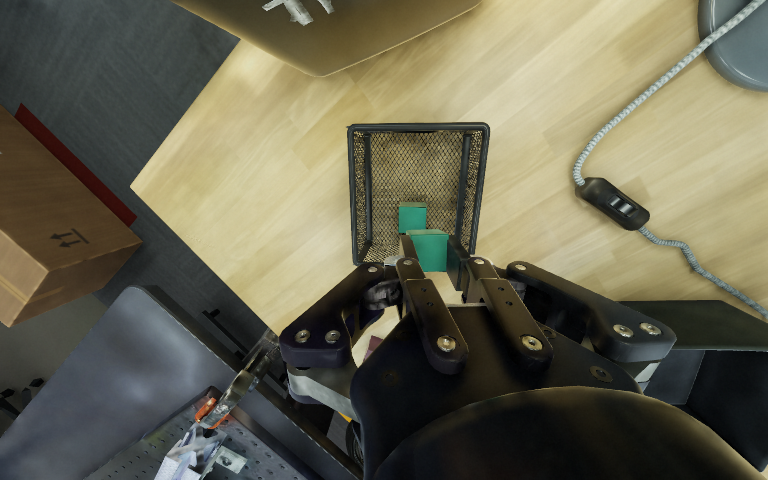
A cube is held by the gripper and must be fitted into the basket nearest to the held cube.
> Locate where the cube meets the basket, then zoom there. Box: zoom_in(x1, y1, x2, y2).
zoom_in(300, 30, 620, 350)
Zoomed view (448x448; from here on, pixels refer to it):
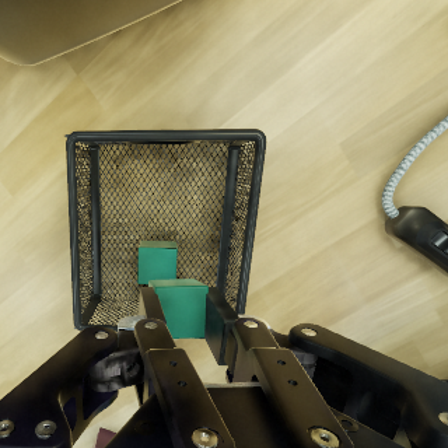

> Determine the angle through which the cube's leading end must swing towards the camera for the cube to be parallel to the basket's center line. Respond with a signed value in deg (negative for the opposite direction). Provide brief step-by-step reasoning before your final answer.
Leading end at (171, 302)
20 mm back along its center line: (178, 310)
If it were straight, that would be at (171, 316)
The difference has a component of 5.5 px closer to the camera
At about 1.9 px/mm, that's 5.5 / 1.9 = 2.9 mm
Its tail end leans asin(2.9 / 20) = 8° that way, so its leading end points farther from the camera
Final answer: 8

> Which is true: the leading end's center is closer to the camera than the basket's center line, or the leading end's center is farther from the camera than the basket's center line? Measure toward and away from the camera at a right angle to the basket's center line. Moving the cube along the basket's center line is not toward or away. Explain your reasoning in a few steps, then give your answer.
Leading end at (171, 302), basket at (158, 243)
Gap along the axis ≈ 10.6 mm
Pushed straight in, it lands at (170, 296)
Its miss has a component of 52.8 px farther from the camera
Scale that way ≈ 1.73 px/mm
Offset = 52.8 / 1.73 = 30.5 mm
Final answer: farther

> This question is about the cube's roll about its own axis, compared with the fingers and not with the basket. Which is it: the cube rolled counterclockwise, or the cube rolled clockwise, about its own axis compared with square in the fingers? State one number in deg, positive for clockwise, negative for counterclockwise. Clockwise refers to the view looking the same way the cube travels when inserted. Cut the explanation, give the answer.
0
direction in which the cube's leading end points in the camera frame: [-0.03, -0.18, 0.98]
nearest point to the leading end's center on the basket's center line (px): (157, 247)
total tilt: 13°
